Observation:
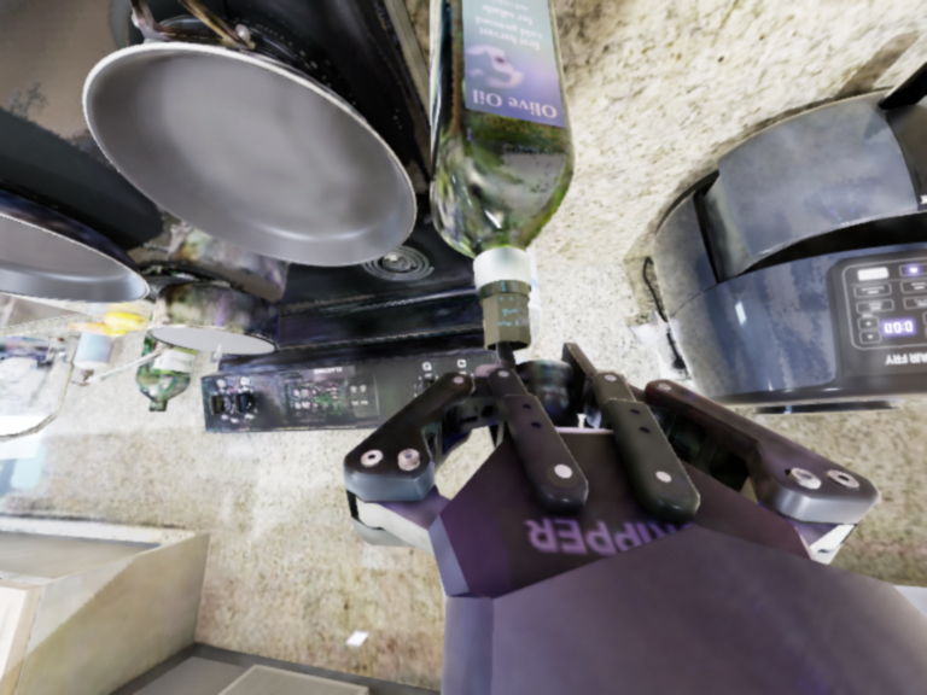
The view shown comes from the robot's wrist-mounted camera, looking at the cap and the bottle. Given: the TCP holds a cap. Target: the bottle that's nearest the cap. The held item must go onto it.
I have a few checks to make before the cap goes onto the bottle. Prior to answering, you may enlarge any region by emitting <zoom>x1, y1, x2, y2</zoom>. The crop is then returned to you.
<zoom>440, 280, 650, 490</zoom>
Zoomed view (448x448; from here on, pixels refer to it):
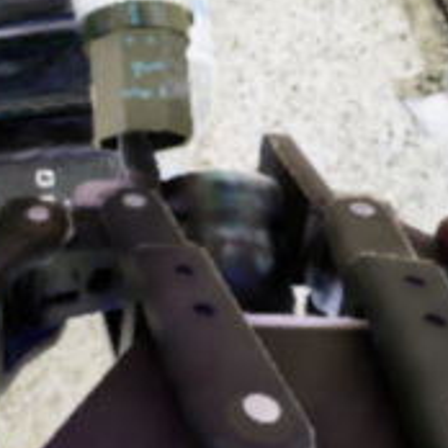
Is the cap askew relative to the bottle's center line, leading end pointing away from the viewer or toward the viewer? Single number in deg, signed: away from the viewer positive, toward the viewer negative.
11
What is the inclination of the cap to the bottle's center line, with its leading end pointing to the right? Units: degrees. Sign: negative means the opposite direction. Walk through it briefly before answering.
Leading end at (213, 195)
10 mm back along its center line: (216, 236)
If it were straight, that would be at (217, 237)
The difference has a component of 1.3 px to the left
At about 4.46 px/mm, that's 1.3 / 4.46 = 0.3 mm
Its back end leans asin(0.3 / 10) = 2° that way, so its leading end points to the right
Answer: 2
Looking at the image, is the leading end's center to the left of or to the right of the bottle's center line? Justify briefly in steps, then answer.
Leading end at (213, 195), bottle at (142, 142)
Gap along the axis ≈ 14.8 mm
Pushed straight on, it lands at (207, 134)
Its miss has a component of 65.7 px to the right
Scale that way ≈ 4.14 px/mm
Offset = 65.7 / 4.14 = 15.9 mm
Answer: right
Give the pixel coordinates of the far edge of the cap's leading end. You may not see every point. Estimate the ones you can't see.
(212, 217)
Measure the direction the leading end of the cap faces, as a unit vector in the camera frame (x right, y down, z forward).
[0.04, -0.90, 0.43]
